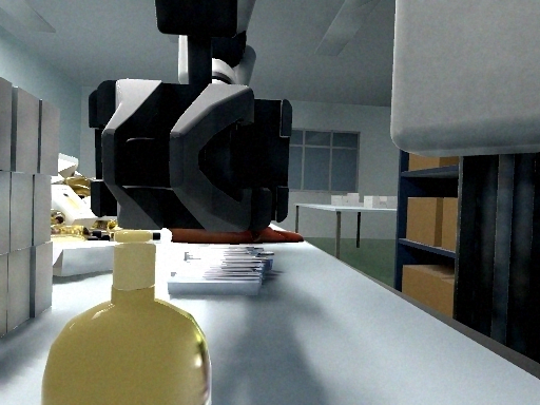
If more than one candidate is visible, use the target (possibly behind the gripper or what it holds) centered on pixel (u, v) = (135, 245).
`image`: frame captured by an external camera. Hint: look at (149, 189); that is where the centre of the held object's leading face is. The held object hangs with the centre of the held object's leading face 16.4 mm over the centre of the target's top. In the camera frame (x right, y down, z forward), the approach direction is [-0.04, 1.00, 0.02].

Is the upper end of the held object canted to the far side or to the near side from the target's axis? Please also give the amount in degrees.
Far side, 2.4°
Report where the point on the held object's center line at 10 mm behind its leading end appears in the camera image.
(151, 155)
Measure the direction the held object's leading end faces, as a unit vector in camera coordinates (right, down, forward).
[-0.03, 1.00, -0.03]
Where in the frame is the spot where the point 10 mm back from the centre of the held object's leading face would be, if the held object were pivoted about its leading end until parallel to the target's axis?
(150, 155)
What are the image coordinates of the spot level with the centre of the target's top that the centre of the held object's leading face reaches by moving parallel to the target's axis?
(148, 244)
